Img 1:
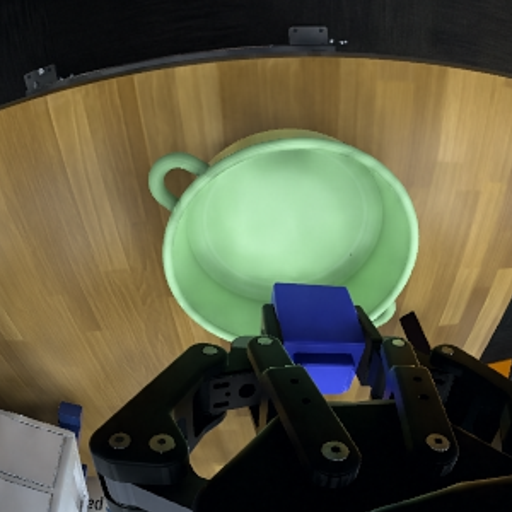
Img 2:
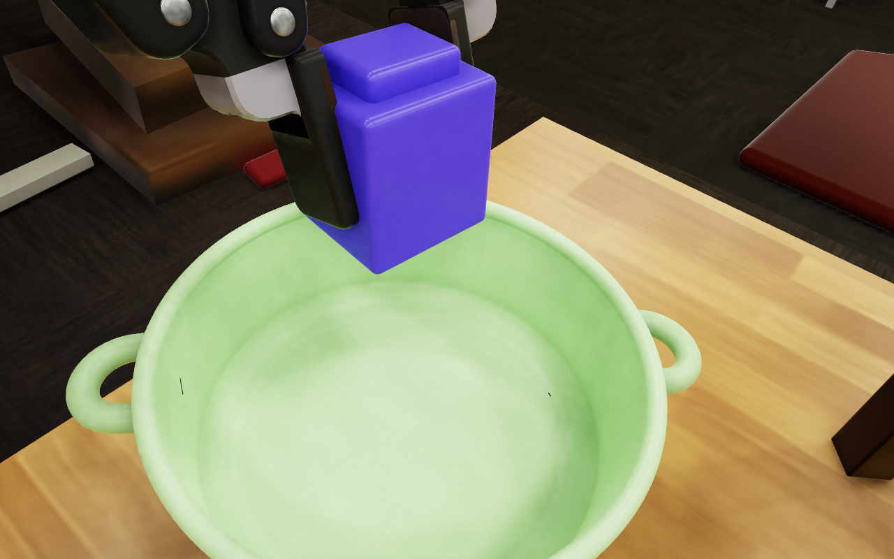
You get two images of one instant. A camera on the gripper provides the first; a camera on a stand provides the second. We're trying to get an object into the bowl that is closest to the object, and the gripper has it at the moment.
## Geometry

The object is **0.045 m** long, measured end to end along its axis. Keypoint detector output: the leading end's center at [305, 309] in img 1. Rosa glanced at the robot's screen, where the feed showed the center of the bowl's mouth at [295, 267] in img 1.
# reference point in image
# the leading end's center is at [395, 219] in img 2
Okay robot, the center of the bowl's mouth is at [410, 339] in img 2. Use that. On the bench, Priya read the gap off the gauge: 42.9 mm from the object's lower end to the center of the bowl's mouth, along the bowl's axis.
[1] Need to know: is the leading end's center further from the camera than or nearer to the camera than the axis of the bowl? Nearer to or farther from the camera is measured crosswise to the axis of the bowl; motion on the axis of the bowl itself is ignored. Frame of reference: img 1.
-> Nearer

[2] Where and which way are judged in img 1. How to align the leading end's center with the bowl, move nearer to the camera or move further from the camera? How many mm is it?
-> Further, 8 mm

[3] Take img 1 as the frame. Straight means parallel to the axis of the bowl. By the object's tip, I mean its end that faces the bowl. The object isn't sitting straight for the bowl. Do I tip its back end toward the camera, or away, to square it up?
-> Away

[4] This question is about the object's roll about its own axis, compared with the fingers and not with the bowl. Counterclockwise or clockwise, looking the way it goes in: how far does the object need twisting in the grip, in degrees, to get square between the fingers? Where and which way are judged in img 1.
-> counterclockwise, 3 degrees

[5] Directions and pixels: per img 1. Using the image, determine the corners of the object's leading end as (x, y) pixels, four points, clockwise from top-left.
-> [273, 280], [347, 285], [332, 334], [265, 331]

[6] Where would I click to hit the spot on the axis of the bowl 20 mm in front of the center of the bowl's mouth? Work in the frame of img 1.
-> [300, 289]

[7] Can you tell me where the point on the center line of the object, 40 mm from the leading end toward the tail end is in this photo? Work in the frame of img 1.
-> [318, 370]

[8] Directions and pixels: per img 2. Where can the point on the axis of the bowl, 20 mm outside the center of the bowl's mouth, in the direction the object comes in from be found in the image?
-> [414, 293]

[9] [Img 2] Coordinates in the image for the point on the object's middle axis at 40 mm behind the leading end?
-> [390, 70]

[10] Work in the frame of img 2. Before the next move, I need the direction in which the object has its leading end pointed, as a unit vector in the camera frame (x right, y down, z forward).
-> [-0.03, 0.75, 0.66]

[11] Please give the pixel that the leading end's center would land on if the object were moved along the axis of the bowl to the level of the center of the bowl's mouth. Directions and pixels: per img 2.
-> [390, 328]

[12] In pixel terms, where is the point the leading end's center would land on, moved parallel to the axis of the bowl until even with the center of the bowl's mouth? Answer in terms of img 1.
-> [294, 257]

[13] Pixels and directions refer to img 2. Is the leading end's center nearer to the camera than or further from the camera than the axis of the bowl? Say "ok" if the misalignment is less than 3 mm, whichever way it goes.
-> Further

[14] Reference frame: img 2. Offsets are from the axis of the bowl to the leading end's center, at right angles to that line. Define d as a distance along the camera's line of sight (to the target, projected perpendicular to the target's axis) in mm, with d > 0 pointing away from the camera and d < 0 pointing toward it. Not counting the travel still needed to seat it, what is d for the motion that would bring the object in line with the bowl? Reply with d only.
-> -4
